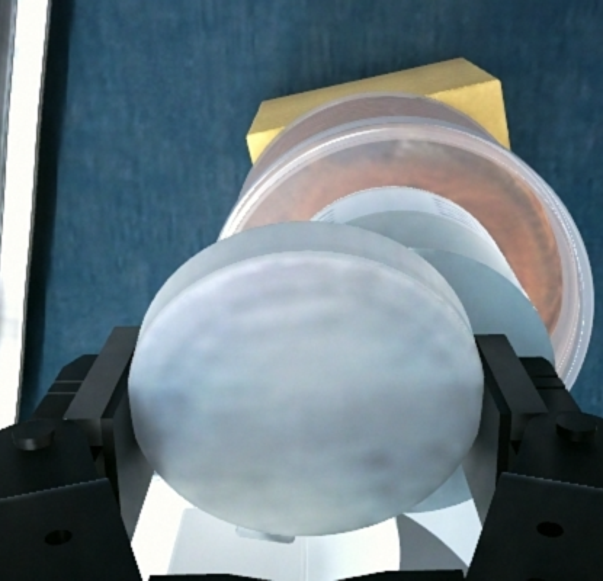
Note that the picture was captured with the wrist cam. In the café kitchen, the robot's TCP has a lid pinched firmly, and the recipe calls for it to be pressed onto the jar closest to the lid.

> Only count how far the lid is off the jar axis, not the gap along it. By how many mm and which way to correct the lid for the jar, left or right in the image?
16.0 mm right

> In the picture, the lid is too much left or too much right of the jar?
Too much left

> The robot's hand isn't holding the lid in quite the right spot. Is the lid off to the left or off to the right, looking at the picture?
It's off to the left.

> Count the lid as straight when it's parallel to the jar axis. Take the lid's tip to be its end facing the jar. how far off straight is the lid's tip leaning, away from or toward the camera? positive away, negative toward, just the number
-12°

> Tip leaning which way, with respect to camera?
Toward the camera.

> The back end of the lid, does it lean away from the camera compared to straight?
Yes

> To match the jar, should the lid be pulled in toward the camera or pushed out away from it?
Pushed out

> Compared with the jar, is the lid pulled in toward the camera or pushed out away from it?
Pulled in
